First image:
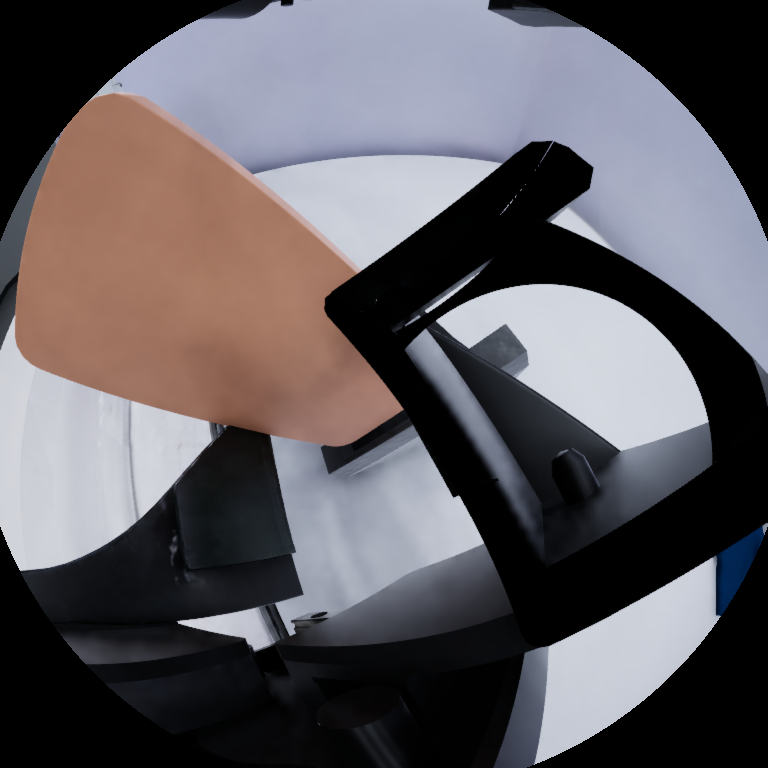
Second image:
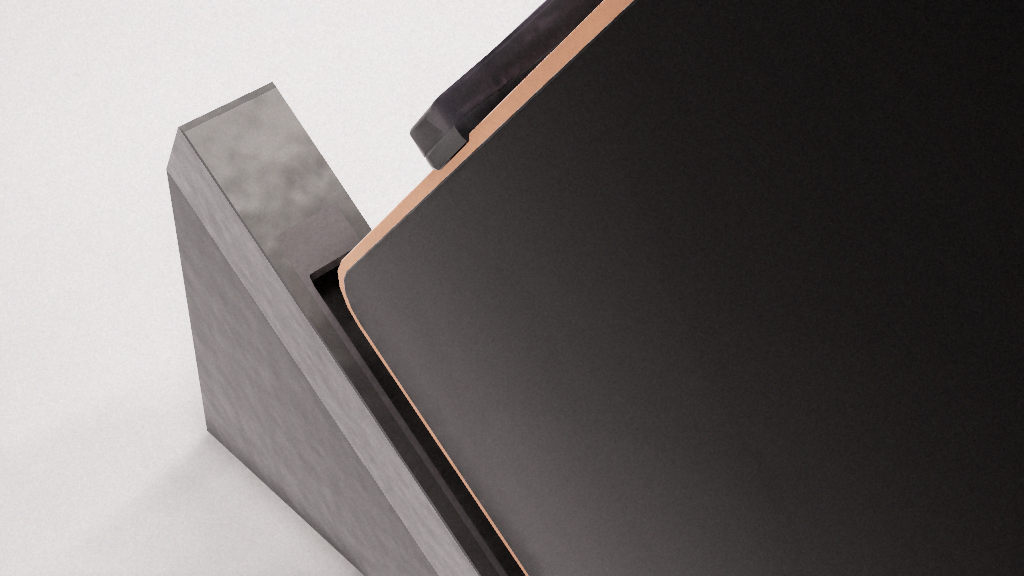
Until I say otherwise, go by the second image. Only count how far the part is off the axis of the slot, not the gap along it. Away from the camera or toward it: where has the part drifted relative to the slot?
Toward it
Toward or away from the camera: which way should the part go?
Away from the camera
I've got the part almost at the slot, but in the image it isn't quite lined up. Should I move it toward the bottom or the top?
top
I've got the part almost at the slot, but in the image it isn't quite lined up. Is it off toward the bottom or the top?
bottom
